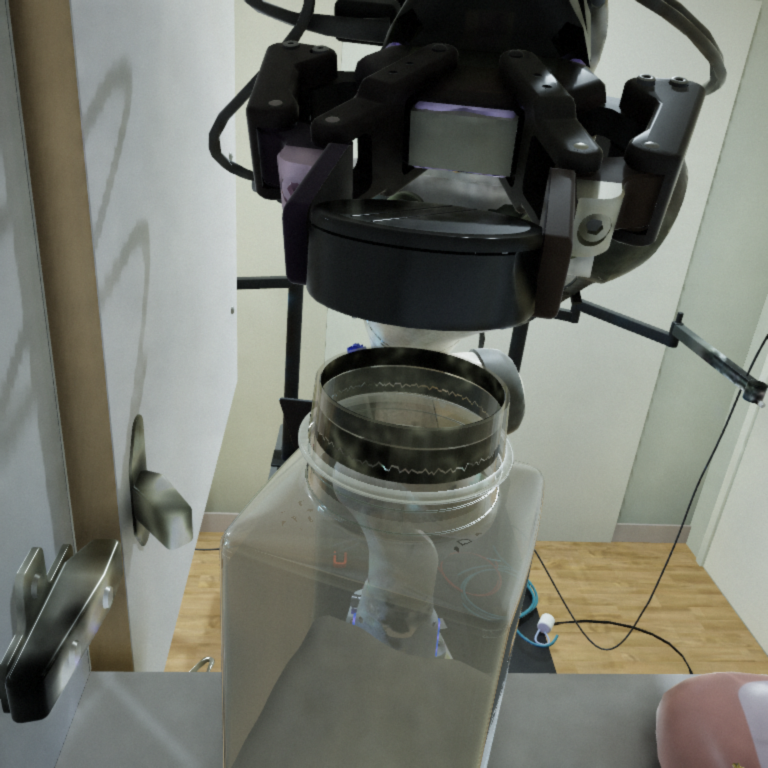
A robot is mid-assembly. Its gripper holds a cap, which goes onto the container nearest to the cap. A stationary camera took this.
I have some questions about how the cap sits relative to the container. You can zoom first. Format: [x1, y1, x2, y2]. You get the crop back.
[240, 190, 570, 520]
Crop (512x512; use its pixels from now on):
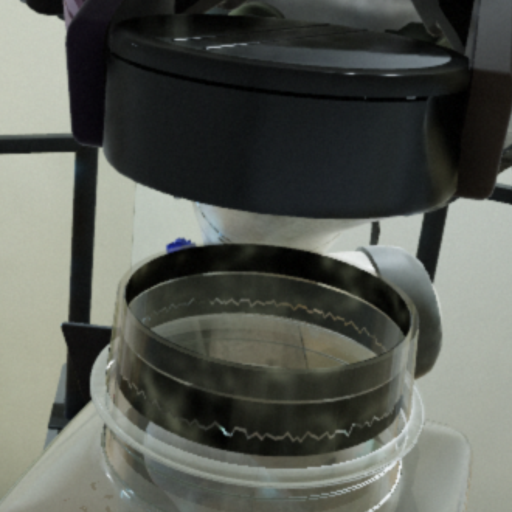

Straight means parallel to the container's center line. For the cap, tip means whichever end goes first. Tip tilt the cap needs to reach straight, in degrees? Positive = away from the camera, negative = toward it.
+4°

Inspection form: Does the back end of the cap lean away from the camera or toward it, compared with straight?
The back end leans 4° away from the camera.

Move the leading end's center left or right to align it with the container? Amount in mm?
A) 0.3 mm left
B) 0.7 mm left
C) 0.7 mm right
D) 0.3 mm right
C

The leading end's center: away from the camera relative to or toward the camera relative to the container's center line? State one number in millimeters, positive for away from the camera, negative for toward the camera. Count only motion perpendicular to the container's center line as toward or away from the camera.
3.8

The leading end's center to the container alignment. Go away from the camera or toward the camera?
toward
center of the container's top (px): (268, 298)
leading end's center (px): (279, 166)
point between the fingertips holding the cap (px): (276, 130)
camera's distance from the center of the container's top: 17.6 cm
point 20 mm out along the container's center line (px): (282, 181)
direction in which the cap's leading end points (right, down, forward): [-0.09, 0.93, 0.36]
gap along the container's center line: 21.1 mm
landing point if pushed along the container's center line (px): (265, 288)
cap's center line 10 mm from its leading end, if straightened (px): (286, 103)
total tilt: 4 deg
